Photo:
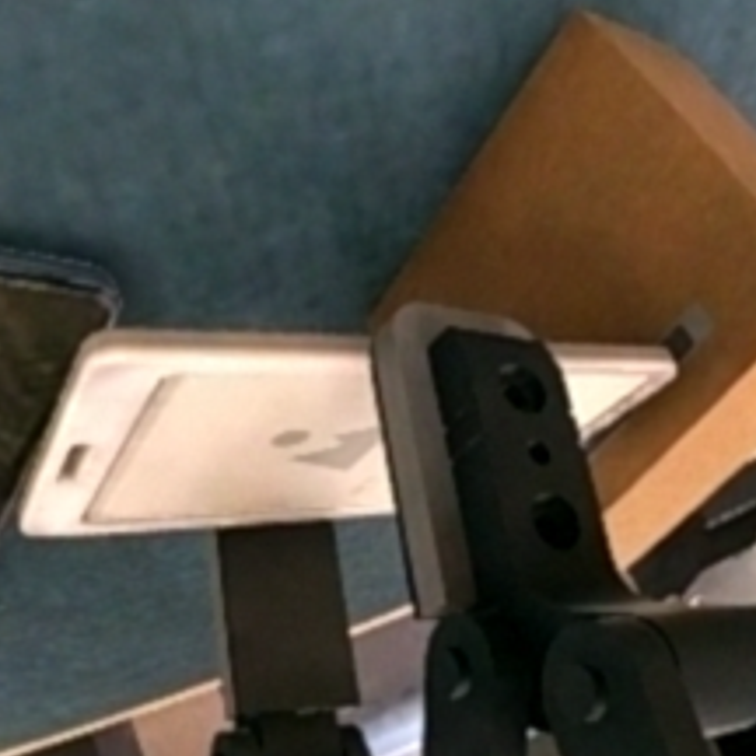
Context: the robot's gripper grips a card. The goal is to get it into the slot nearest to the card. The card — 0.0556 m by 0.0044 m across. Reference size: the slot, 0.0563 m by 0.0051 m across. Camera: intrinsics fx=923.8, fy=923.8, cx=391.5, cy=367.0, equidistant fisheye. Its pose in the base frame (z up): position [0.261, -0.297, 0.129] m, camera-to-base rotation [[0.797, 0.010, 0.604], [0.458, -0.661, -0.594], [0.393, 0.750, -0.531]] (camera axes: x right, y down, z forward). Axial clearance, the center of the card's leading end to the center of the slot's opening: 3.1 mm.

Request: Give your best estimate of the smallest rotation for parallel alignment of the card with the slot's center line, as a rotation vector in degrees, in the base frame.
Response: [0, 3, -3]
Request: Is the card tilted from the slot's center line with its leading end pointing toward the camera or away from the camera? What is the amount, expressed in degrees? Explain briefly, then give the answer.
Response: If it were straight, the card would be seen about 41° from end-on
It's seen about 46° from end-on
Its rear end leans 46 - 41 = 5° away from the camera, so its leading end points toward the camera
Final answer: toward, 5°
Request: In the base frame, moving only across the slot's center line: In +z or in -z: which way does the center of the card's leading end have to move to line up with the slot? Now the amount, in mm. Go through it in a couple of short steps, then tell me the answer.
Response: Move down in the image ≈ 0.7 mm, along [0.00, -0.58, 0.81]
Move away from the camera ≈ -0.9 mm, along [0.00, -0.81, -0.58]
z: 0.7 × 0.81 + -0.9 × -0.58 = 1.1 mm
Final answer: +z, 1.1 mm
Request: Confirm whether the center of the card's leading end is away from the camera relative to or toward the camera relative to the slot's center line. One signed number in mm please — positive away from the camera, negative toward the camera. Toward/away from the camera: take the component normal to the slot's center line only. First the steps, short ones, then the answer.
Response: Leading end at (576, 433), slot at (591, 436)
Gap along the axis ≈ 3.1 mm
Pushed straight in, it lands at (588, 433)
Its miss has a component of 3.6 px away from the camera
Scale that way ≈ 4.11 px/mm
Offset = 3.6 / 4.11 = 0.9 mm
Final answer: 0.9
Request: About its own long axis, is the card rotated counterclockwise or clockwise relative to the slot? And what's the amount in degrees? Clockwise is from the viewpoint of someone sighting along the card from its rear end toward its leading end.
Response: clockwise, 12°
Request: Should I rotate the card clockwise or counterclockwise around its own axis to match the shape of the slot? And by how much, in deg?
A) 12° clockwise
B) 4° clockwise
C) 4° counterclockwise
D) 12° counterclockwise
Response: D
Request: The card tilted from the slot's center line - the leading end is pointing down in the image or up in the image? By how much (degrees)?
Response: down, 1°
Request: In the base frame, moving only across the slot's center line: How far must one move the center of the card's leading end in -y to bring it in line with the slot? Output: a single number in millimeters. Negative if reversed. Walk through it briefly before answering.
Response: Move down in the image ≈ 0.7 mm, along [0.00, -0.58, 0.81]
Move away from the camera ≈ -0.9 mm, along [0.00, -0.81, -0.58]
y: 0.7 × -0.58 + -0.9 × -0.81 = 0.3 mm
Final answer: -0.3
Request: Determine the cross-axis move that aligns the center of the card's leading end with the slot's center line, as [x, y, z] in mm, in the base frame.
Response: [0.0, 0.3, 1.0]
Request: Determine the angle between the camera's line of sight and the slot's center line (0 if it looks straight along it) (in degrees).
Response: 41°
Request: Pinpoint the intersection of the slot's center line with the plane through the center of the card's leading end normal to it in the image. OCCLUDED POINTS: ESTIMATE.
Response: (580, 437)
